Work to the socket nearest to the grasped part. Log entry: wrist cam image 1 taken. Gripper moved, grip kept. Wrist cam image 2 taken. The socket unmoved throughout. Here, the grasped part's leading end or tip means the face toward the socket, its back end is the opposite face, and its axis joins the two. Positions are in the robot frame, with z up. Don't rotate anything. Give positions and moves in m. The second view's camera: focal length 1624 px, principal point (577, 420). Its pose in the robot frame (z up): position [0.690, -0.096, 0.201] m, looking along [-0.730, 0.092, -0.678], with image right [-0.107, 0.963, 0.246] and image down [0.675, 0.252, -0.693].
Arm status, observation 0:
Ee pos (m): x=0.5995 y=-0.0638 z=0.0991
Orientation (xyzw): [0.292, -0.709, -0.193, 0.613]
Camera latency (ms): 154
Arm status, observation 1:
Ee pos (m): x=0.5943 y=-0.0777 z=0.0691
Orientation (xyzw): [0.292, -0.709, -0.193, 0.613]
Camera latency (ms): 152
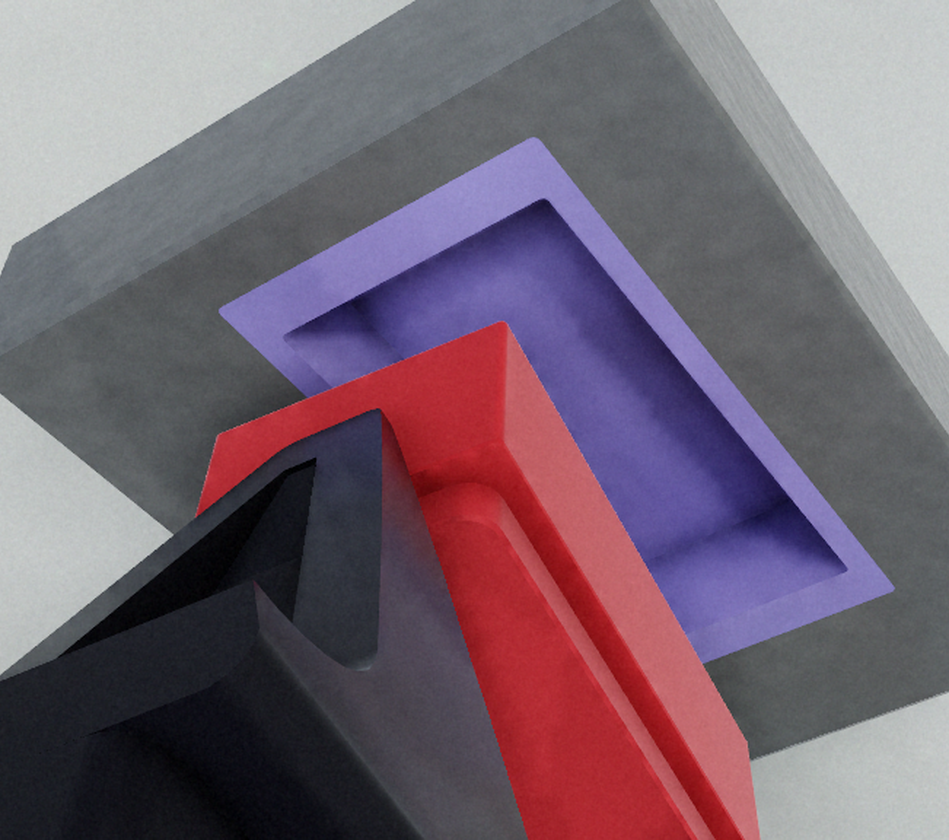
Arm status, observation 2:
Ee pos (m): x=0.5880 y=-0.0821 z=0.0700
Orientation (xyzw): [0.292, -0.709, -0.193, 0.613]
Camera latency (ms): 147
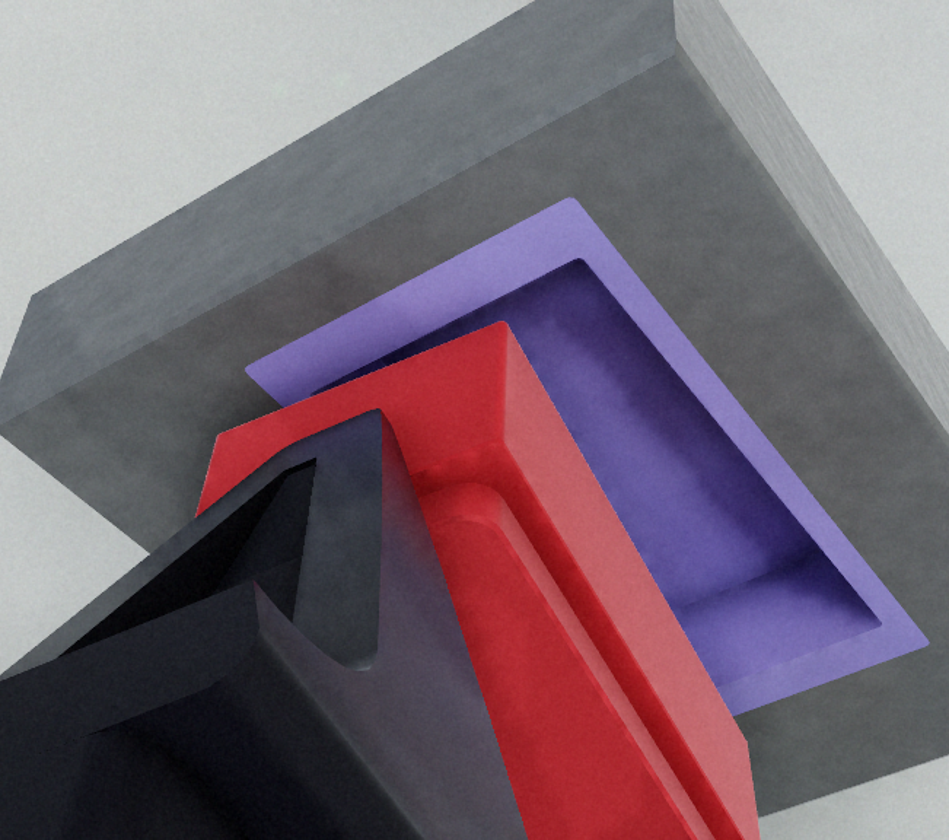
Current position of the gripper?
x=0.5880 y=-0.0821 z=0.0700
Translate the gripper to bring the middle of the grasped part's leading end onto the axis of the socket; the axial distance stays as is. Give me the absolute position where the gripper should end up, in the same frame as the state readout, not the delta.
x=0.5869 y=-0.0715 z=0.0773
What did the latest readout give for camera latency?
147 ms
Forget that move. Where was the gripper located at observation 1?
x=0.5943 y=-0.0777 z=0.0691
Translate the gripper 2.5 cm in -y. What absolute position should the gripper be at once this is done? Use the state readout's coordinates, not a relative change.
x=0.5880 y=-0.1071 z=0.0700
